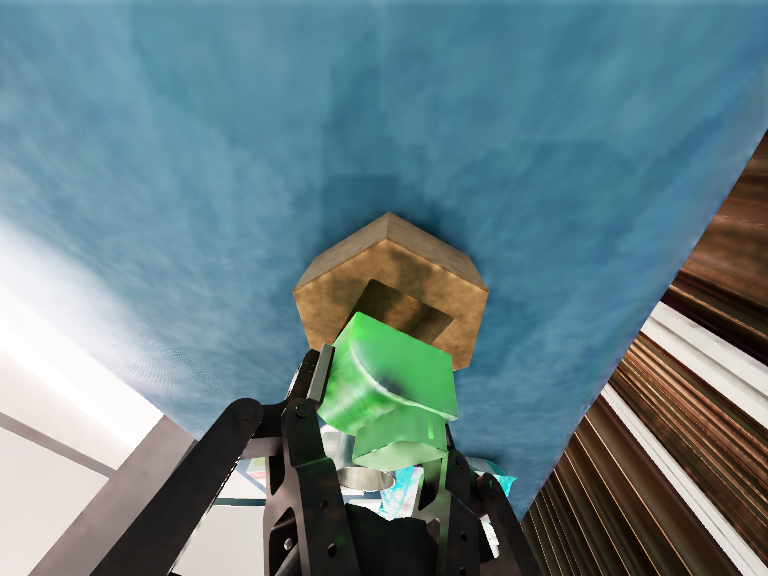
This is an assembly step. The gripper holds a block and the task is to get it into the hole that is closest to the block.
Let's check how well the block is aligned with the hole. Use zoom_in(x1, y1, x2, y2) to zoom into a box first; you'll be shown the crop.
zoom_in(250, 230, 530, 510)
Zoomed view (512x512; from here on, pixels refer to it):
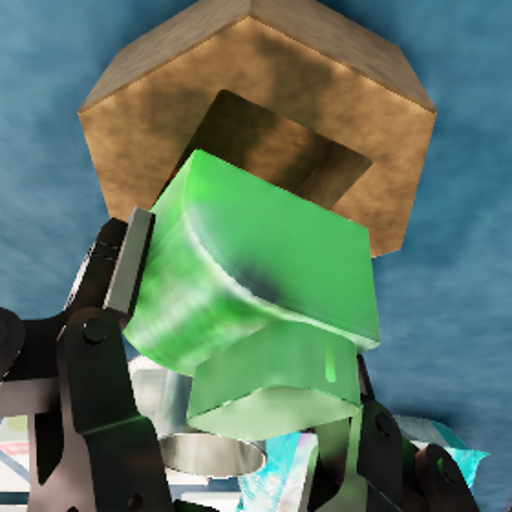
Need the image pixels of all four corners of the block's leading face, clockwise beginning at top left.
(198, 145), (370, 226), (259, 298), (121, 246)
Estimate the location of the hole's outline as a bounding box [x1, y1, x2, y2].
[148, 87, 376, 262]
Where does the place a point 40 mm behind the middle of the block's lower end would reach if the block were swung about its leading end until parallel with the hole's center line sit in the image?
(224, 357)
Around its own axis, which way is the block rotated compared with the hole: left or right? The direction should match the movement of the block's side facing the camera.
right
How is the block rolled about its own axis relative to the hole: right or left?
right
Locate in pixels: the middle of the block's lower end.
(235, 237)
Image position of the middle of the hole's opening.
(254, 187)
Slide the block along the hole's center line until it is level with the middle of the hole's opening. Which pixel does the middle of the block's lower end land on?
(239, 192)
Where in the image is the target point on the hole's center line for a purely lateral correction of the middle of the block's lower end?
(252, 232)
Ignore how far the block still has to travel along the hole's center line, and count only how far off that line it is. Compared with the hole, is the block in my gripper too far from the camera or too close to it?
It's too far from the camera.
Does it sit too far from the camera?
Yes.
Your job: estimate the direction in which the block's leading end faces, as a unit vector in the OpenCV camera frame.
[0.11, -0.64, 0.76]
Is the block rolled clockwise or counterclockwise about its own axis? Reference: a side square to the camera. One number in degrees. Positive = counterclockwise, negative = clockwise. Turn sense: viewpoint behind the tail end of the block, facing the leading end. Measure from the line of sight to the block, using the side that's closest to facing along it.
-24.9
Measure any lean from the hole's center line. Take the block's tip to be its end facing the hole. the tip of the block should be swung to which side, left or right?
left
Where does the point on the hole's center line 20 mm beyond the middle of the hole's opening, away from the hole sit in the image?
(253, 228)
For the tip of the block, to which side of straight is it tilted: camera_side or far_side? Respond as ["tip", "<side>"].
["tip", "camera_side"]
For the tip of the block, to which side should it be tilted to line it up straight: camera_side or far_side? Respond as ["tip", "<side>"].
["tip", "far_side"]
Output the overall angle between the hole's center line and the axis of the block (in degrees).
7.6°
